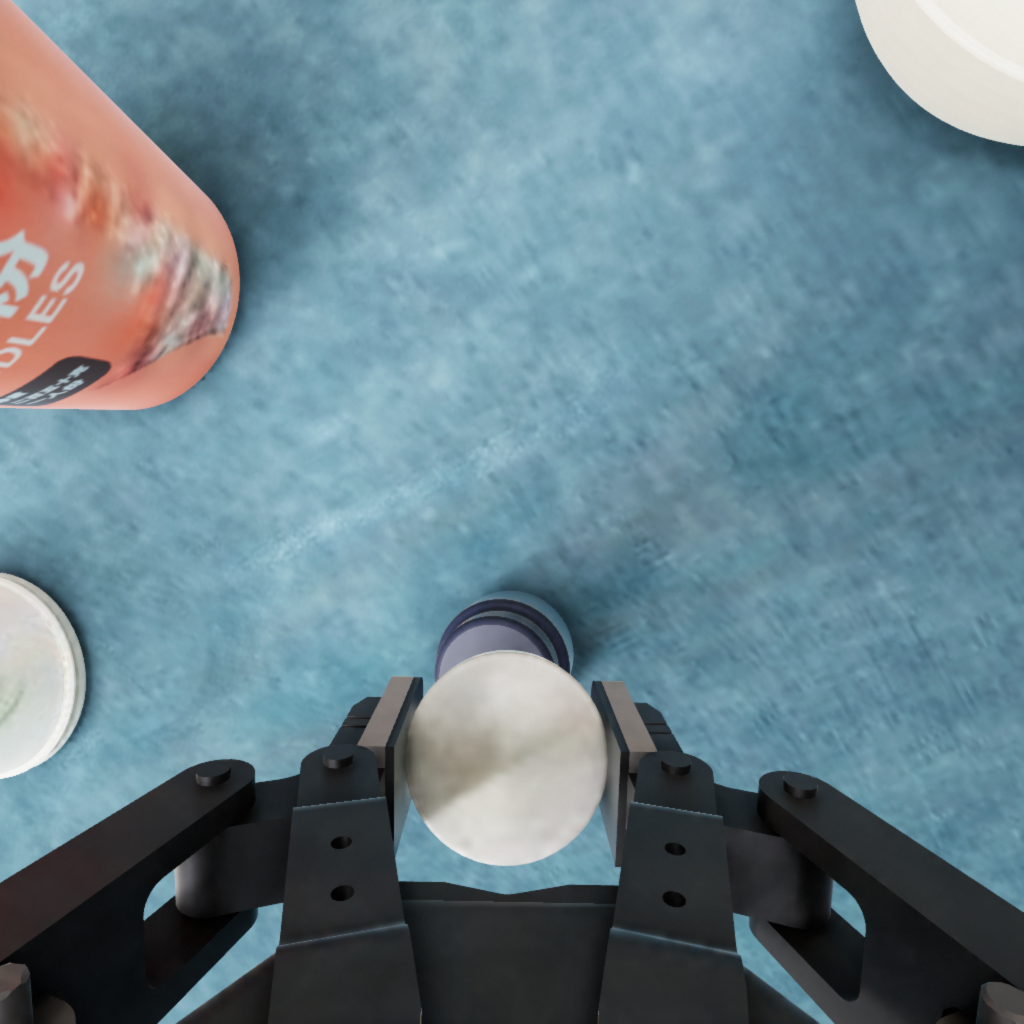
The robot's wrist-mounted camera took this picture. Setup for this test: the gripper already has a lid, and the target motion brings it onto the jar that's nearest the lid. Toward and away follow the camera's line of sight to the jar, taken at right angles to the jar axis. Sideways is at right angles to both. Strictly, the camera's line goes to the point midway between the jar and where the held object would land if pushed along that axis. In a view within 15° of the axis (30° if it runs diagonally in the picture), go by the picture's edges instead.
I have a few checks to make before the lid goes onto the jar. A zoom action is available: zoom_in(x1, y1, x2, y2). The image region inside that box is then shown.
zoom_in(370, 510, 790, 930)
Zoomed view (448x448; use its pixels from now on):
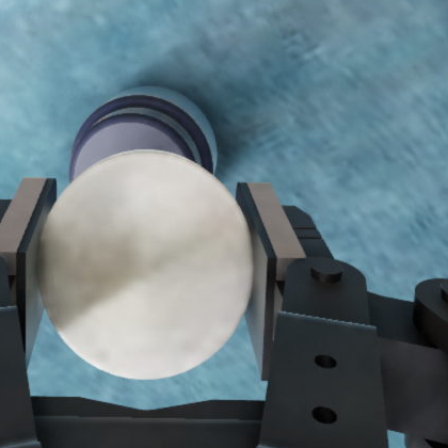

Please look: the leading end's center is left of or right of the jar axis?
right

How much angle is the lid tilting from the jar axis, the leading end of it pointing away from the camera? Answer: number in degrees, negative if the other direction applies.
15

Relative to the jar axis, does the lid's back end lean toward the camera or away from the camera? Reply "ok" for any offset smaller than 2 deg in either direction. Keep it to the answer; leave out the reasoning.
toward

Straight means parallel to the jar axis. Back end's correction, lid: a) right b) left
b

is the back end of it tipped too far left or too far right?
right
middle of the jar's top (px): (131, 181)
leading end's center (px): (145, 251)
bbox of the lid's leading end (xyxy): [45, 149, 245, 358]

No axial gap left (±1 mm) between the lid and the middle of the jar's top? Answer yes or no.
no
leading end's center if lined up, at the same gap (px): (95, 235)
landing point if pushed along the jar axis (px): (171, 192)
